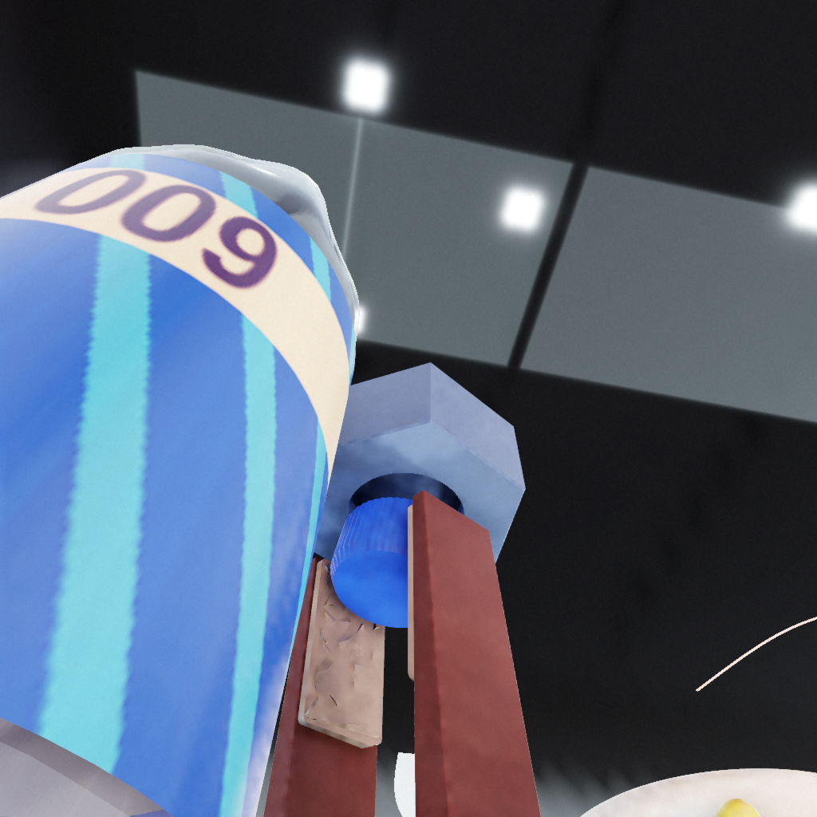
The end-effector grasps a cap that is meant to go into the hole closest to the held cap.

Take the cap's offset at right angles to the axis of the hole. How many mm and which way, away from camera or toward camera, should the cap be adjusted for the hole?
3.0 mm toward the camera.

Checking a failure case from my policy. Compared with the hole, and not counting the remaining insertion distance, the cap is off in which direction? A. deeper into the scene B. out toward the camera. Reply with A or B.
A

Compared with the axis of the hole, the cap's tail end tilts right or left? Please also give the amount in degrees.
Left, 7°

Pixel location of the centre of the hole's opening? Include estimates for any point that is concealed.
(405, 517)

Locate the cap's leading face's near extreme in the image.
(403, 497)

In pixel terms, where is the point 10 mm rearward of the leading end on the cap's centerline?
(393, 571)

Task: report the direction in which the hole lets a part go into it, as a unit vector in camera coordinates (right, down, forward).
[0.04, -0.56, 0.82]

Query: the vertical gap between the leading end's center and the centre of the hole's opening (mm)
5.5 mm

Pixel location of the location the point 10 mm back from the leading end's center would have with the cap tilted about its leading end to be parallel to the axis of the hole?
(398, 572)

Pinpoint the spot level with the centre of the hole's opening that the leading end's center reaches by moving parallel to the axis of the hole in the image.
(401, 525)
